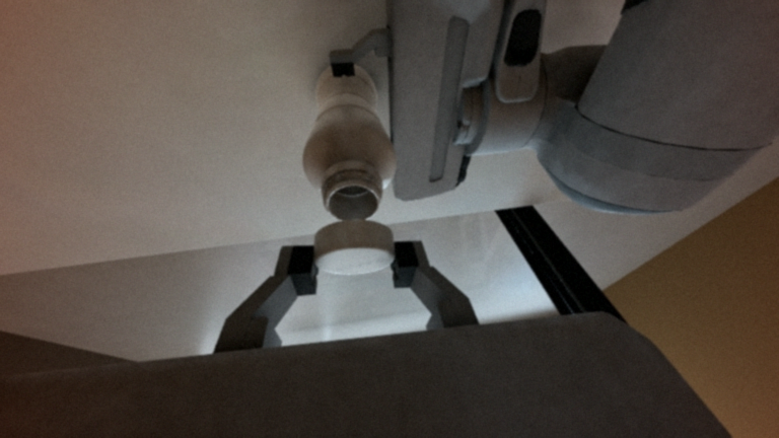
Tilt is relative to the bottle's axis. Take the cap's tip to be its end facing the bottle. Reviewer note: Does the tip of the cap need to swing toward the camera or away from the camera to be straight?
The tip needs to swing 12° away from the camera.
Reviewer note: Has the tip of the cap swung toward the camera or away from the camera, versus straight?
The tip has swung 12° toward the camera.
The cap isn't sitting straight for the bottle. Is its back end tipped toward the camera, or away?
Away
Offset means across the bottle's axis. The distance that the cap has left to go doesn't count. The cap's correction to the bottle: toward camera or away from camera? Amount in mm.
Away from camera, 6 mm.
